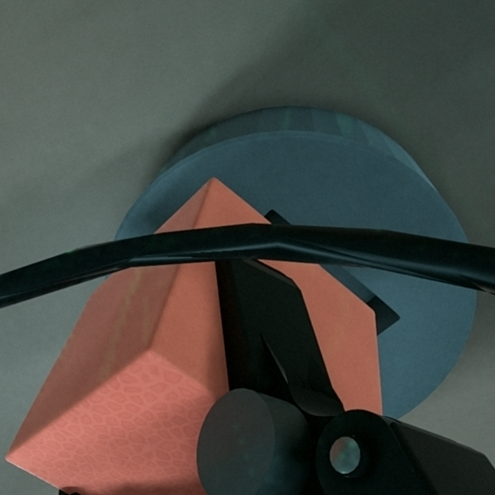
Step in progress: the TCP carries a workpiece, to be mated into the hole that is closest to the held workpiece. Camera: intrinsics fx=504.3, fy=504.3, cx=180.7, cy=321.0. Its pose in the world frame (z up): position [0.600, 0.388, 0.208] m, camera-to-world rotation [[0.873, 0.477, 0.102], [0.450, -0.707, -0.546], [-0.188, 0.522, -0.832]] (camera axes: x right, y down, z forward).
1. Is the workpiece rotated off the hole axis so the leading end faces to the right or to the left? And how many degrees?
1° right
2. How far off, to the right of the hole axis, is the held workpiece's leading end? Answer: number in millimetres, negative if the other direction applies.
-17.8
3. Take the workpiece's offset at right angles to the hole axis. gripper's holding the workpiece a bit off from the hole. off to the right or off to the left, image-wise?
to the left
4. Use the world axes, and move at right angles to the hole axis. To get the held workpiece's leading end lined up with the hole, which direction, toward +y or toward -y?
-y
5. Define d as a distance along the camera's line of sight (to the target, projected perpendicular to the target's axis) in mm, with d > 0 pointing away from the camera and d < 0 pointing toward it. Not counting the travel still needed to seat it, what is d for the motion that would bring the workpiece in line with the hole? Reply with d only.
22.7
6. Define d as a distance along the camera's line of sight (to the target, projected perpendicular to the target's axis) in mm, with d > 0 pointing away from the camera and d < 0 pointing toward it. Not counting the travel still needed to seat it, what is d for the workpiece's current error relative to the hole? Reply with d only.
-22.7
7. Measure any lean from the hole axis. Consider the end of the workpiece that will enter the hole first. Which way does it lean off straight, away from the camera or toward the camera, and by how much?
Toward the camera, 12°
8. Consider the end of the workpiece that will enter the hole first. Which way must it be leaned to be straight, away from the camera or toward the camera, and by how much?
Away from the camera, 12°
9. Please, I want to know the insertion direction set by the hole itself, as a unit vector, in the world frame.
[0.00, 0.00, -1.00]
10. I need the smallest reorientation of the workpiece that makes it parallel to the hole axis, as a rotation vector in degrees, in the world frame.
[-12, -4, 0]
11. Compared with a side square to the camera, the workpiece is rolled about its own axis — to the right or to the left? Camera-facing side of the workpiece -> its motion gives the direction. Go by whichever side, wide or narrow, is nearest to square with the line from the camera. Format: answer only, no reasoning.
right
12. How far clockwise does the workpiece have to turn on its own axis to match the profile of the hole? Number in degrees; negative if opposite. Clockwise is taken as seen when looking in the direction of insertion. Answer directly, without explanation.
-3
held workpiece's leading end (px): (223, 302)
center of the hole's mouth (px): (276, 319)
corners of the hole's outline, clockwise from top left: (273, 205), (402, 317), (278, 408), (163, 320)
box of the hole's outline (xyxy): [163, 205, 402, 408]
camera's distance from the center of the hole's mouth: 19.0 cm
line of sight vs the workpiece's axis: 43°
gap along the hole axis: 32.3 mm
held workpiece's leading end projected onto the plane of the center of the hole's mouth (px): (234, 257)
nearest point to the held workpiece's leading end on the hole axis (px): (273, 371)
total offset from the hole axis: 28.9 mm
